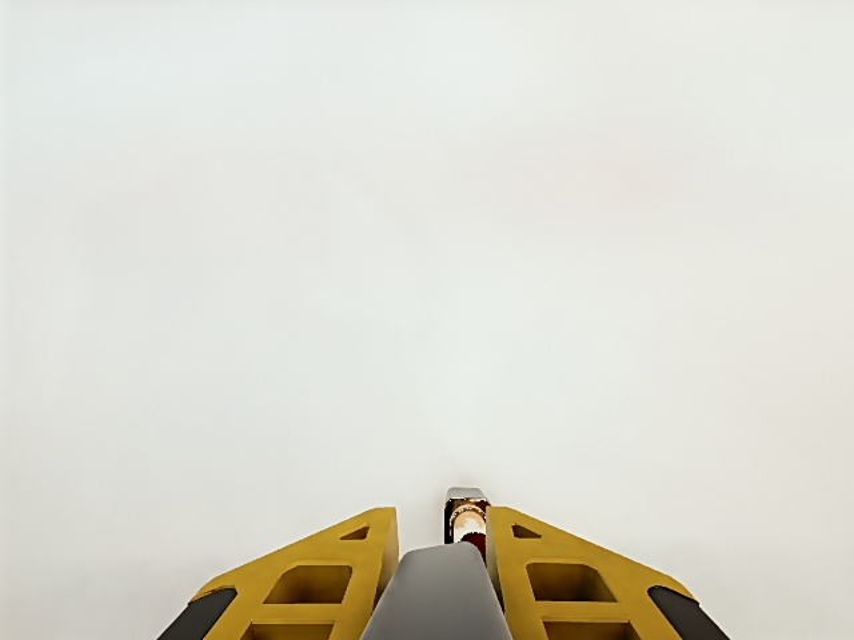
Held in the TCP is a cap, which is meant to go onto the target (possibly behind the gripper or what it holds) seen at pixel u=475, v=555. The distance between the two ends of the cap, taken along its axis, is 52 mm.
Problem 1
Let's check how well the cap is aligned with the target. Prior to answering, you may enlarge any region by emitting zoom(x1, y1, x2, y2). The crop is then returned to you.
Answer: zoom(350, 480, 510, 640)
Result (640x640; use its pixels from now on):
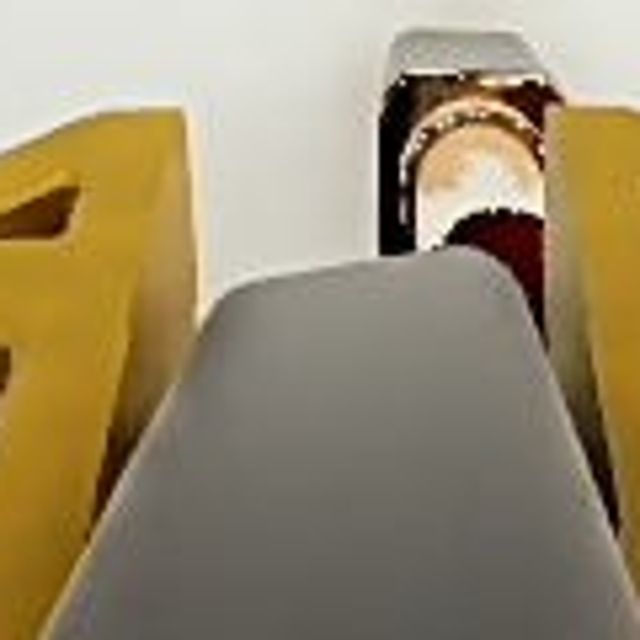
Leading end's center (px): (379, 454)
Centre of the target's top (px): (504, 300)
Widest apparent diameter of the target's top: 197 px
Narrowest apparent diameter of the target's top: 174 px
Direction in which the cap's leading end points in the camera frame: [0.05, 0.33, 0.94]
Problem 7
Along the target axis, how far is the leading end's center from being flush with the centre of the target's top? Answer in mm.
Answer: Hard to tell from nearly end-on: roughly 14 to 25 mm. A look from the side would settle it.
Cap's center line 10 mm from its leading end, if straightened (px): (374, 538)
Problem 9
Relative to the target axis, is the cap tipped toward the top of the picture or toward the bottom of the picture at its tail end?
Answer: Up
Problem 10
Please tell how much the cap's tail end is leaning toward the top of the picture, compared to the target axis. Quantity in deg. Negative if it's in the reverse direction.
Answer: 2
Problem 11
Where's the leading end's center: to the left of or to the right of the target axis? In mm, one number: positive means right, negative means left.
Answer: -6.3
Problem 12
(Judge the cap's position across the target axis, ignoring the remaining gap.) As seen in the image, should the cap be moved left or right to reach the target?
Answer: Right
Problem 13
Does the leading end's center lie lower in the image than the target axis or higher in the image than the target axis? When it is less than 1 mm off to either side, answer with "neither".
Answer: Lower
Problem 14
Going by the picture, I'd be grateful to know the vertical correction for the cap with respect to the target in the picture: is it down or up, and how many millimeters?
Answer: Up, 2.3 mm
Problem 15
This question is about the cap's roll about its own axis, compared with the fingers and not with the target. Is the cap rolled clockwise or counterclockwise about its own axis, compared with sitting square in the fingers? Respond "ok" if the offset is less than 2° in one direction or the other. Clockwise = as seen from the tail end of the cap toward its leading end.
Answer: Counterclockwise
